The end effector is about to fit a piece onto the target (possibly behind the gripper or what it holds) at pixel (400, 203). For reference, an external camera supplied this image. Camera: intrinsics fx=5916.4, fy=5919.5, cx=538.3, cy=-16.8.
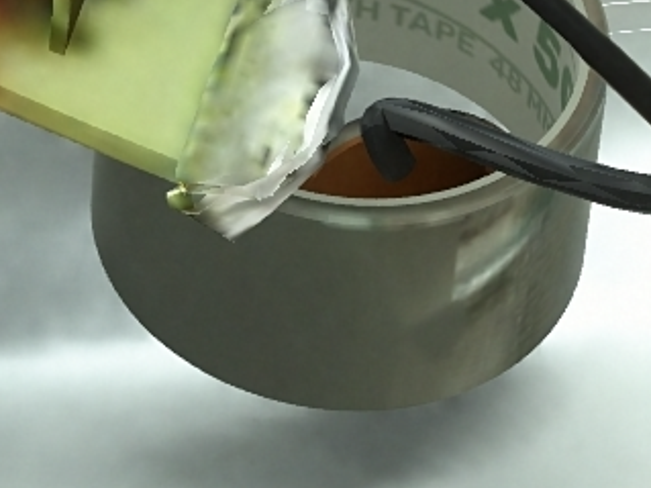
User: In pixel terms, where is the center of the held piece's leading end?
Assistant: (338, 220)
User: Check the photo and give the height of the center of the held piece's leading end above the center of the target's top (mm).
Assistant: 13 mm
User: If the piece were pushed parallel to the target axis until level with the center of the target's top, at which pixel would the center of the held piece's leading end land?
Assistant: (350, 268)
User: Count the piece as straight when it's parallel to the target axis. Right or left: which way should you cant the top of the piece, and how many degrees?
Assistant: Left, 12.8 degrees
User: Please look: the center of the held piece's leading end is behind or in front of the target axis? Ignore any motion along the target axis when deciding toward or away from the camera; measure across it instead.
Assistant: in front
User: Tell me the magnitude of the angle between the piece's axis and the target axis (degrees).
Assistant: 13.0 deg
